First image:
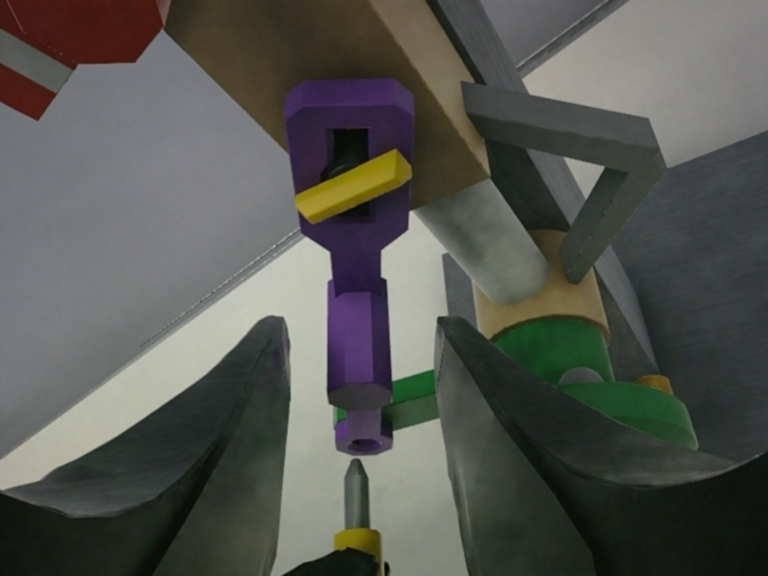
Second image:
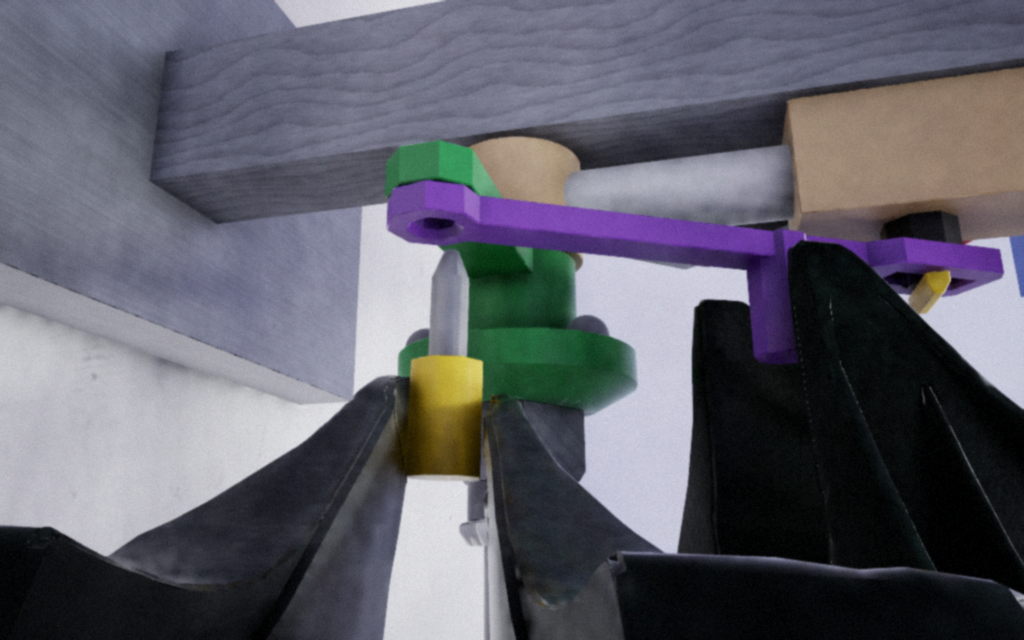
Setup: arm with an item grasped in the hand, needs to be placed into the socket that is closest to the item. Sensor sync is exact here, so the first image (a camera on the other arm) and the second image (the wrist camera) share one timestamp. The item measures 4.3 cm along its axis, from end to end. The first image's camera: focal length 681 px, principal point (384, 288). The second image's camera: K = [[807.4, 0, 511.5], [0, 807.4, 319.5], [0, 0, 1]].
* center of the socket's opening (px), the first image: (364, 445)
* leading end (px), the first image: (355, 459)
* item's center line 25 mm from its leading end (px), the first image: (358, 545)
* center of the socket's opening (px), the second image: (435, 228)
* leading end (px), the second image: (451, 250)
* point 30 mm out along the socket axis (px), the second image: (431, 378)
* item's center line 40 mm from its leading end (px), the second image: (444, 461)
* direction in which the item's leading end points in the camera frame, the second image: [0.01, -0.96, 0.27]
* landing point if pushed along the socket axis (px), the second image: (452, 224)
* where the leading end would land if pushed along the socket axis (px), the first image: (355, 442)
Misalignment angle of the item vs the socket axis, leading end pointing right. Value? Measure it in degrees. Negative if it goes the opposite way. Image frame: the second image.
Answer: 1
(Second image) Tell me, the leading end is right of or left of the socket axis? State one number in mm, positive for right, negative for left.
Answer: 3.3
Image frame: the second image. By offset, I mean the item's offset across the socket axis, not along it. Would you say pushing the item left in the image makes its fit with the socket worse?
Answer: No
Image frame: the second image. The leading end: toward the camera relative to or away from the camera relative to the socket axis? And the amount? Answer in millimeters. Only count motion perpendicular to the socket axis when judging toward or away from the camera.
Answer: toward, 2.1 mm
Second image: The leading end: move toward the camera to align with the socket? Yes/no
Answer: no
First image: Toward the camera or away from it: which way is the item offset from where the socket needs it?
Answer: Toward
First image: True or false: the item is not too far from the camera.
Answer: True
